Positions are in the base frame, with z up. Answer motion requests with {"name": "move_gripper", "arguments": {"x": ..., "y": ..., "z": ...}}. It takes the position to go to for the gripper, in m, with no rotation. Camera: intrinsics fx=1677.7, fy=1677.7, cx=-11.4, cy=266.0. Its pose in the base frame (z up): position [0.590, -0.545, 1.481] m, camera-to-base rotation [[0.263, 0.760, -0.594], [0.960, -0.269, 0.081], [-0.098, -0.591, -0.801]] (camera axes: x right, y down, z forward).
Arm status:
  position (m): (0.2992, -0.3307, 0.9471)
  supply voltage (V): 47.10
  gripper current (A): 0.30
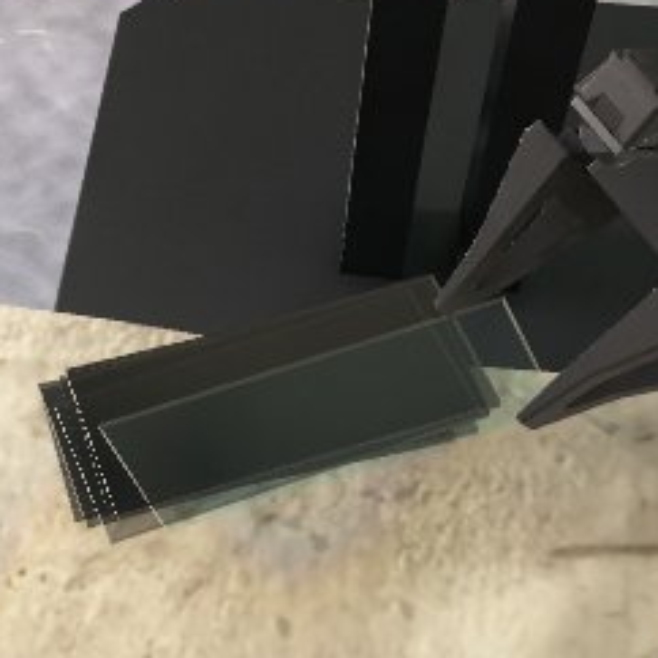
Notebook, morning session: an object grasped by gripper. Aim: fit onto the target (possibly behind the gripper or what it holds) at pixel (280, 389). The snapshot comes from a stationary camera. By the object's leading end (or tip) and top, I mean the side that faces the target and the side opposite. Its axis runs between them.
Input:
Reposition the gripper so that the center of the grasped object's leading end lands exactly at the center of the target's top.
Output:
{"name": "move_gripper", "arguments": {"x": 0.2740, "y": -0.3369, "z": 0.9335}}
